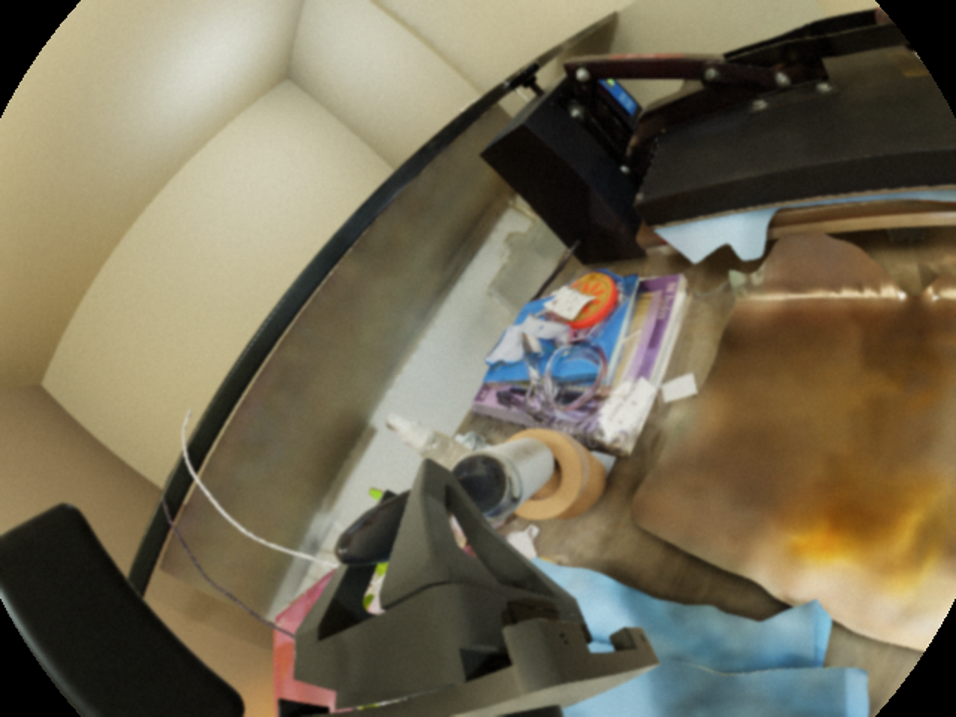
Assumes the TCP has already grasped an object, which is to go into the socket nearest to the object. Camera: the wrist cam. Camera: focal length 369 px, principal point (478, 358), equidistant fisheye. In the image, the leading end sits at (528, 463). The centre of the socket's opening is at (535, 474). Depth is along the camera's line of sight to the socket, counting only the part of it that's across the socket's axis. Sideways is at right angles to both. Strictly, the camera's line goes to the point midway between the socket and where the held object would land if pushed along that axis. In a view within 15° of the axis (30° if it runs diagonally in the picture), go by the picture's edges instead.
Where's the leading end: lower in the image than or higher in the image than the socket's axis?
higher
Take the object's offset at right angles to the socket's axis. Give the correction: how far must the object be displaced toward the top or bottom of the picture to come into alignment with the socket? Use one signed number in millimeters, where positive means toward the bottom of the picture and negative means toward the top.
+10.0 mm
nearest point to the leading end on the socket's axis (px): (533, 475)
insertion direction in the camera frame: [0.42, 0.20, 0.88]
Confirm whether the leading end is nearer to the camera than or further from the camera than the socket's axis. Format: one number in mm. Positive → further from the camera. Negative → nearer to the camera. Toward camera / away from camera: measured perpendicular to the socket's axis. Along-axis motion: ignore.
1.2
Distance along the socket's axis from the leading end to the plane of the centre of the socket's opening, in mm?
Hard to tell from this far: about 0 to 12 mm. A closer look would settle it.
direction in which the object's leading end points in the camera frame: [0.36, 0.14, 0.92]
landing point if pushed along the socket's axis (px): (531, 463)
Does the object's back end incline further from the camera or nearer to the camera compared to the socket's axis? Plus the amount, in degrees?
nearer, 2°
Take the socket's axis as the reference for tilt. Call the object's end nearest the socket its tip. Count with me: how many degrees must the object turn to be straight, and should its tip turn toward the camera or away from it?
2 degrees, toward the camera.
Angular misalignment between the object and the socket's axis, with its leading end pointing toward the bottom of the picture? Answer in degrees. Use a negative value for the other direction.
-5
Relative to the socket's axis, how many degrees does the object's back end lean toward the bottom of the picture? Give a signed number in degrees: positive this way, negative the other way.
5
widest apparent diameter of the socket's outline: 52 px
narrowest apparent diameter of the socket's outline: 51 px
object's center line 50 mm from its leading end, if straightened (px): (505, 468)
